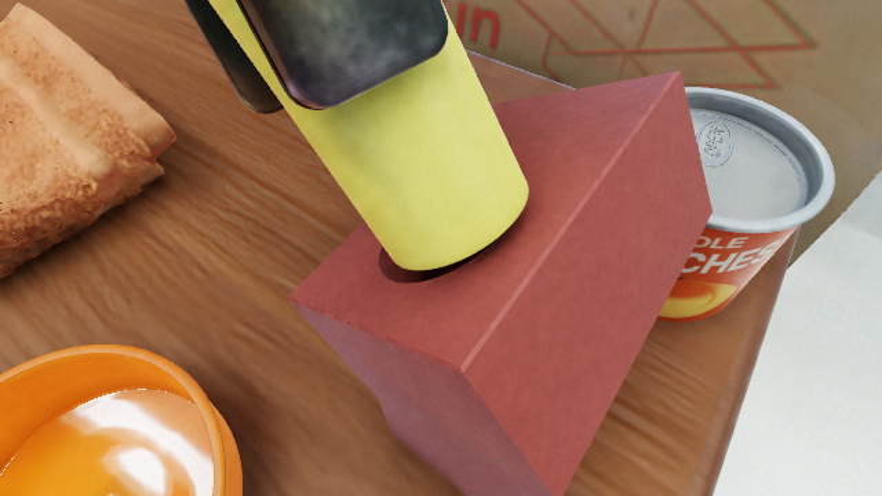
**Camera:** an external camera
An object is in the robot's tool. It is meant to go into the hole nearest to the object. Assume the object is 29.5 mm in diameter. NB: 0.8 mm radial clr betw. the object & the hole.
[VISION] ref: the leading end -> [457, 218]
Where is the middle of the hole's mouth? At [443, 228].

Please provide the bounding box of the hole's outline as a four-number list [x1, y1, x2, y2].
[378, 181, 514, 283]
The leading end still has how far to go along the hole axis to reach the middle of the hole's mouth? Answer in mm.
3 mm
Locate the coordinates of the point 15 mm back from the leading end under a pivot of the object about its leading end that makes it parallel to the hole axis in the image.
[419, 153]
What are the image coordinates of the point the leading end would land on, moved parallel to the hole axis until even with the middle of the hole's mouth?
[463, 229]
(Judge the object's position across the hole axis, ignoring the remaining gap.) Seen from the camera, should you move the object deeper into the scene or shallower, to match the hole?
Deeper
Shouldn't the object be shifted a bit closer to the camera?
No
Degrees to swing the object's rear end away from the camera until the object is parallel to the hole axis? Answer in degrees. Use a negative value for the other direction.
-1
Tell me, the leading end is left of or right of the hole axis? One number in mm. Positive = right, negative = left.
3
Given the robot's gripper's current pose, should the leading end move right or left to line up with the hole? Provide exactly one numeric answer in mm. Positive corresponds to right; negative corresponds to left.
-3
